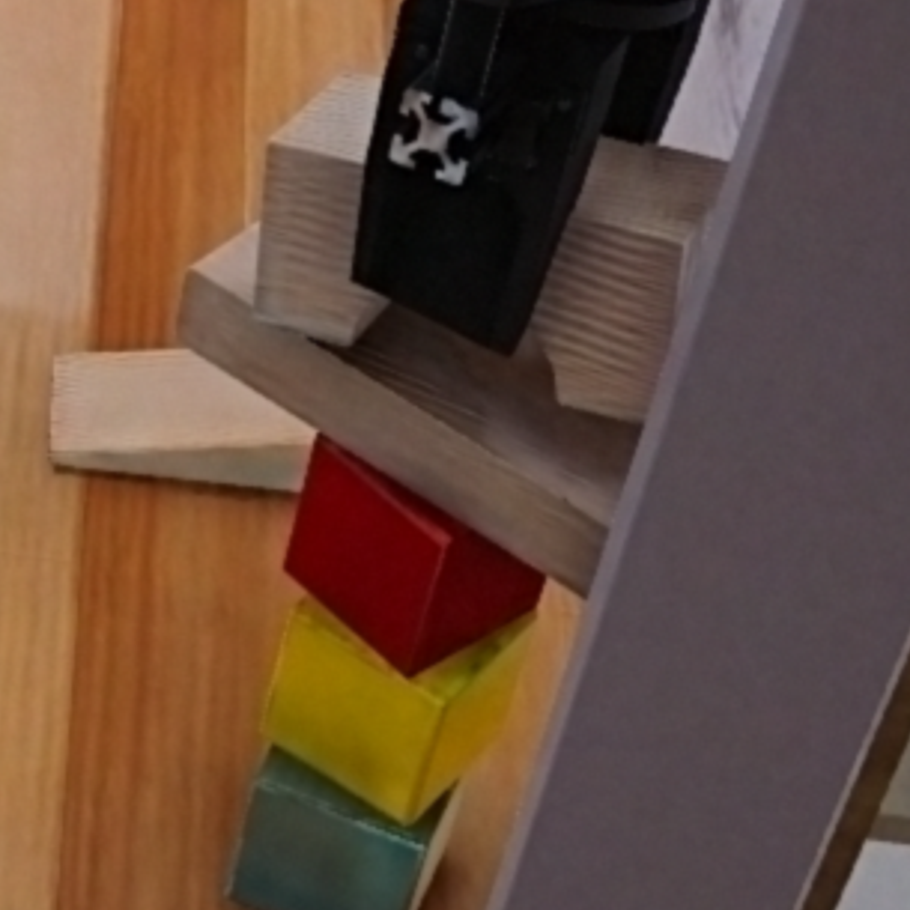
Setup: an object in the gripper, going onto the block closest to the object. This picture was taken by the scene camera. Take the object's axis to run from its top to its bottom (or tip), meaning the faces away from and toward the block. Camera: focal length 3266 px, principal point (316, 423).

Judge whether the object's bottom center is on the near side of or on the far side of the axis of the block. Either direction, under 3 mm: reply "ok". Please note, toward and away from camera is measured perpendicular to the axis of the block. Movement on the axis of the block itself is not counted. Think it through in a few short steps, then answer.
Bottom at (484, 334), block at (486, 373)
Gap along the axis ≈ 7.1 mm
Pushed straight on, it lands at (474, 371)
Its miss has a component of 2.1 px to the near side
Scale that way ≈ 4.25 px/mm
Offset = 2.1 / 4.25 = 0.5 mm
So: ok
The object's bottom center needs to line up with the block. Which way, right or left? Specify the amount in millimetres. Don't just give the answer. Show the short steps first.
Bottom at (484, 334), block at (486, 373)
Gap along the axis ≈ 7.1 mm
Pushed straight on, it lands at (474, 371)
Its miss has a component of 12.2 px left
Scale that way ≈ 6.87 px/mm
Offset = 12.2 / 6.87 = 1.8 mm
So: Right, 1.8 mm
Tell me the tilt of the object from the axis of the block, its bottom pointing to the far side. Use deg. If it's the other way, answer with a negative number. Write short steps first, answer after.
If it were straight, the object would be seen about 52° from end-on
It's seen about 62° from end-on
Its top leans 62 - 52 = 10° to the far side, so its bottom points to the near side
So: -10
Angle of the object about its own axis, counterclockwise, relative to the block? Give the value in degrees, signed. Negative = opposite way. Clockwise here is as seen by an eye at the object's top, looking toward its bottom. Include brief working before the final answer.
Across its bottom, its midline runs from (288, 284) to (687, 387)
Matched to the block, that would run from (311, 266) to (667, 407)
So it's rolled about 13° counterclockwise
So: 13
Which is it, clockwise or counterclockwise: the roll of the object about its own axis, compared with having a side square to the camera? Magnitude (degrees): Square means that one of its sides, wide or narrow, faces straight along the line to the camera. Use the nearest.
Clockwise, 16°
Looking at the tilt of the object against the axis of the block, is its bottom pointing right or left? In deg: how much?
Right, 8°
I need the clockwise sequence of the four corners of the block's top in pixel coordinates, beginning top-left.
(184, 264), (300, 187), (796, 484), (693, 580)
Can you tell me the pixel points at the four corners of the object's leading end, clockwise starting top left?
(325, 246), (715, 345), (658, 431), (250, 323)
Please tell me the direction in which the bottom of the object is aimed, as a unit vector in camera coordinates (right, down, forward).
[-0.08, 0.87, 0.49]
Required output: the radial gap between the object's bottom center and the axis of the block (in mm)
1.8 mm
